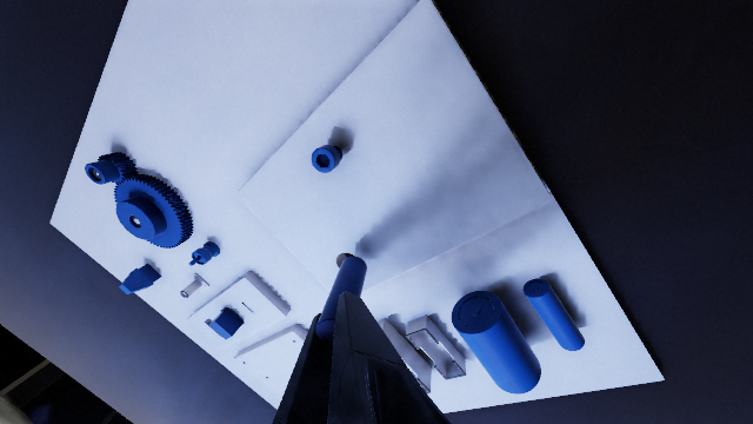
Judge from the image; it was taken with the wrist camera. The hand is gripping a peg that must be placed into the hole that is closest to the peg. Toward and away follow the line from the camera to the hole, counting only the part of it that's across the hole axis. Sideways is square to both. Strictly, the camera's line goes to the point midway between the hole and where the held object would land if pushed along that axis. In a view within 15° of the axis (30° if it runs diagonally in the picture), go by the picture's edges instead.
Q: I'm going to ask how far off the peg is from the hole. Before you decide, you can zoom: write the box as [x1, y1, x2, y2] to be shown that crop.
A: [260, 190, 420, 350]
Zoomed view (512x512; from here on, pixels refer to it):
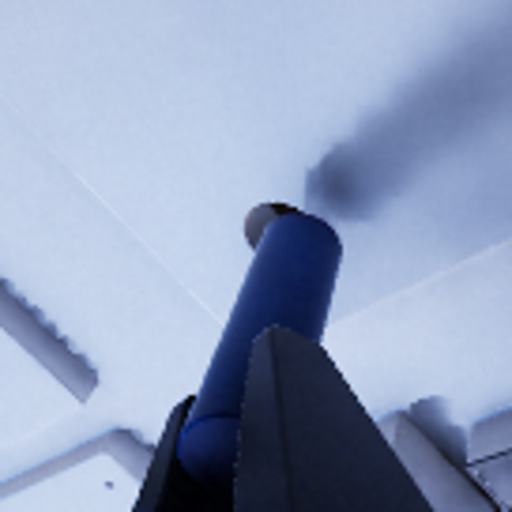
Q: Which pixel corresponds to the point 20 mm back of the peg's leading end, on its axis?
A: [279, 316]
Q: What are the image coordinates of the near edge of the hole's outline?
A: [295, 207]
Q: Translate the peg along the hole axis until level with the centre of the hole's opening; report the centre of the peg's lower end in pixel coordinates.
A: [318, 213]
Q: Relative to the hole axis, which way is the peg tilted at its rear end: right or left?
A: right
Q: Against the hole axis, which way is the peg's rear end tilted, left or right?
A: right
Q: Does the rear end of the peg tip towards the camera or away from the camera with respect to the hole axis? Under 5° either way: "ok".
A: towards
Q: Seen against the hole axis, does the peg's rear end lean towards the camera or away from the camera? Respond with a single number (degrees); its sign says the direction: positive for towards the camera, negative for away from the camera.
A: +7
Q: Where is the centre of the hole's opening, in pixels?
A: [281, 235]
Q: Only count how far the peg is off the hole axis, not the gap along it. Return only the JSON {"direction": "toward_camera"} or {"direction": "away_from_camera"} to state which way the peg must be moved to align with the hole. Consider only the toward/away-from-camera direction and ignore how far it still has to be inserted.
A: {"direction": "away_from_camera"}
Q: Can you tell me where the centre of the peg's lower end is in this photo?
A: [302, 246]
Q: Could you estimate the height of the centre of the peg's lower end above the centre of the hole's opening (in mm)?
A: 10.7 mm
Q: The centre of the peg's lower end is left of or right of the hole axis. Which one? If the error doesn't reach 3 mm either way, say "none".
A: right
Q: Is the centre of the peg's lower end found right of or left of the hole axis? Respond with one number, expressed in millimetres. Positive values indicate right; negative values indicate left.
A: +4.7
